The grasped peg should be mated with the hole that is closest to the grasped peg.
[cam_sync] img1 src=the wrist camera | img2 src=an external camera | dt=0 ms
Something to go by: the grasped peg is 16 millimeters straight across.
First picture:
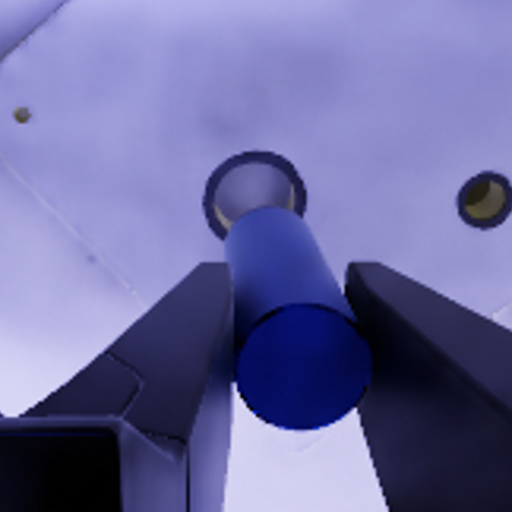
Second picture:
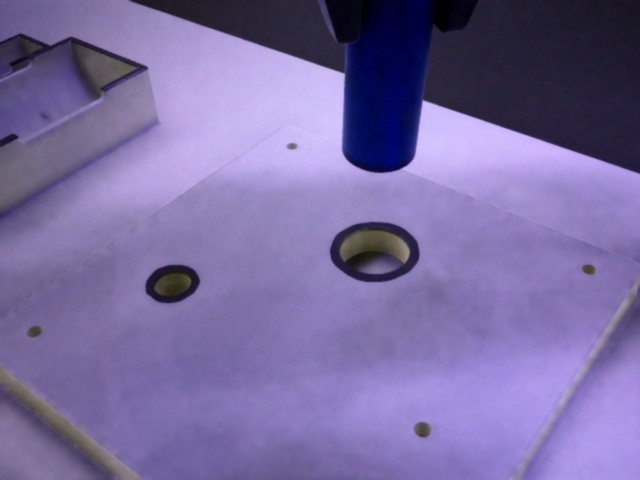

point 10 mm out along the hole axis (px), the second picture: [375, 218]
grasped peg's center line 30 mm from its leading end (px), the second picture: [389, 25]
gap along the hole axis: 30.4 mm
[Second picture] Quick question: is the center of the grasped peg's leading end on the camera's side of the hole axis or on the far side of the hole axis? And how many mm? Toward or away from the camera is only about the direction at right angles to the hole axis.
camera's side, 1.6 mm
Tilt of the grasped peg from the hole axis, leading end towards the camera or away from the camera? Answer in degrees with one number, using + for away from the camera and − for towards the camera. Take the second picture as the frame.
5.7
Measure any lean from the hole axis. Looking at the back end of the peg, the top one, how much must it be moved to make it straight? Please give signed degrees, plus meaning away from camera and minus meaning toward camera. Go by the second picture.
+5.7°
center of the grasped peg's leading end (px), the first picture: [269, 249]
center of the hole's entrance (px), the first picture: [254, 201]
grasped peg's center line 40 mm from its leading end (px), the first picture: [294, 337]
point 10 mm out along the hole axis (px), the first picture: [258, 218]
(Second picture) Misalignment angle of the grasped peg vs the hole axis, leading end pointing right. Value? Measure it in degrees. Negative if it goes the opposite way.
-2.8
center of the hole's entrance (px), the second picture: [374, 250]
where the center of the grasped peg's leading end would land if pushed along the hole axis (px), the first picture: [255, 194]
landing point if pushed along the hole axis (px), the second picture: [376, 254]
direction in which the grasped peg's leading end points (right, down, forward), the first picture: [-0.03, -0.22, 0.97]
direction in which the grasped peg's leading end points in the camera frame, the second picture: [-0.01, 0.69, 0.73]
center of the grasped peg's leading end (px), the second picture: [378, 149]
